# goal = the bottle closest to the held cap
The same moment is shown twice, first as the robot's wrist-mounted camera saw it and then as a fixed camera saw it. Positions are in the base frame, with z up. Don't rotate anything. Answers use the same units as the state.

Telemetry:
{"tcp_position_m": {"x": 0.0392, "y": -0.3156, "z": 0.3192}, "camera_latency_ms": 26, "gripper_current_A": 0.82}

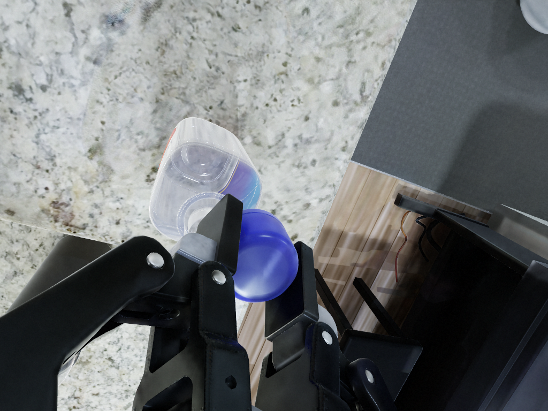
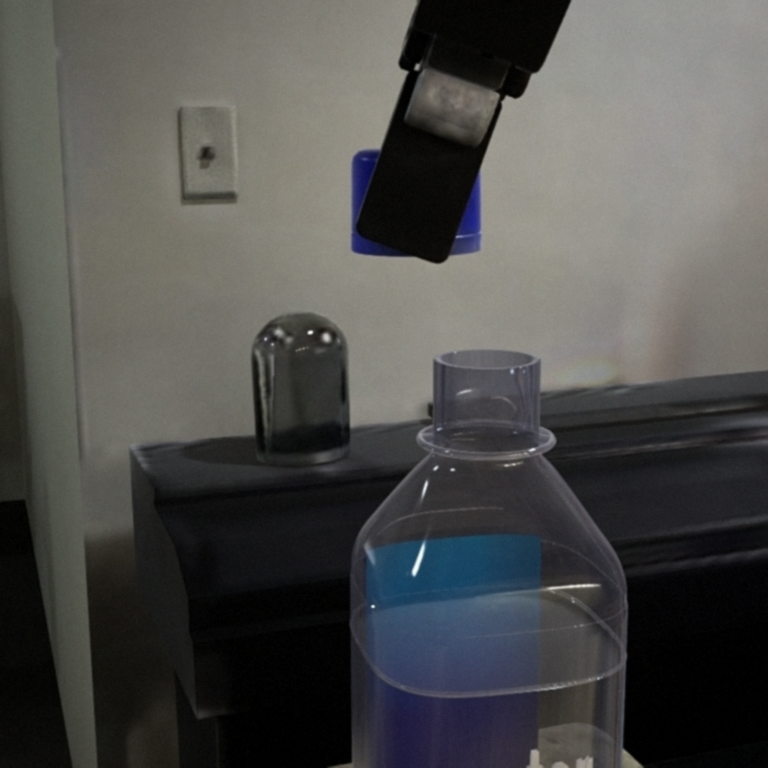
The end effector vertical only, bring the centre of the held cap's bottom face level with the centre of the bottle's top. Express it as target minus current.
{"x": 0.0000, "y": 0.0000, "z": -0.0248}
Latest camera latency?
26 ms
